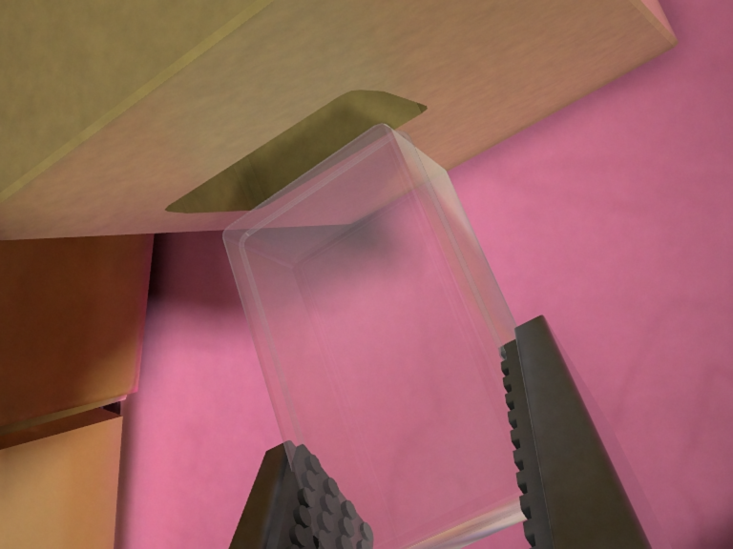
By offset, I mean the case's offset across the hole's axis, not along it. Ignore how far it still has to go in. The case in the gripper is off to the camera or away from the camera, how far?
Away from the camera, 12 mm.
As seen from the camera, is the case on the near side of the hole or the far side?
far
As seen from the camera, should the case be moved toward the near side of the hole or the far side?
near
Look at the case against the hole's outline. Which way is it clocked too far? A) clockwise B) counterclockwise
A
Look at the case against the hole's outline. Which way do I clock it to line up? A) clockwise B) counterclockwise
B
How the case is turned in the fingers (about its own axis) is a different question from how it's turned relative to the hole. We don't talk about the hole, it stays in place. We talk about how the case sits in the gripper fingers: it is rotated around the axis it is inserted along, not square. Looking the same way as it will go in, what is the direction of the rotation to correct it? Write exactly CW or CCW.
CW
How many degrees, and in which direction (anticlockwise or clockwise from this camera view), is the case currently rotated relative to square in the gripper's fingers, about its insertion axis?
6°, anticlockwise
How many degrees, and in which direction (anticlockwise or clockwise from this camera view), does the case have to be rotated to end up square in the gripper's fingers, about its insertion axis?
6°, clockwise
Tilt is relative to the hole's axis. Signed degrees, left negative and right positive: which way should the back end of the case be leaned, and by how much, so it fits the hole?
+2°
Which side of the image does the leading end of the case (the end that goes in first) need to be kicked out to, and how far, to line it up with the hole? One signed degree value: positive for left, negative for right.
2°
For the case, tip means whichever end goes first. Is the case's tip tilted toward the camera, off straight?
No.
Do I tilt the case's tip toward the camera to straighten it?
Yes.
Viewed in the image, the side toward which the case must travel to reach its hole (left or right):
Left
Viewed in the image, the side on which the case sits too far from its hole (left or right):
Right
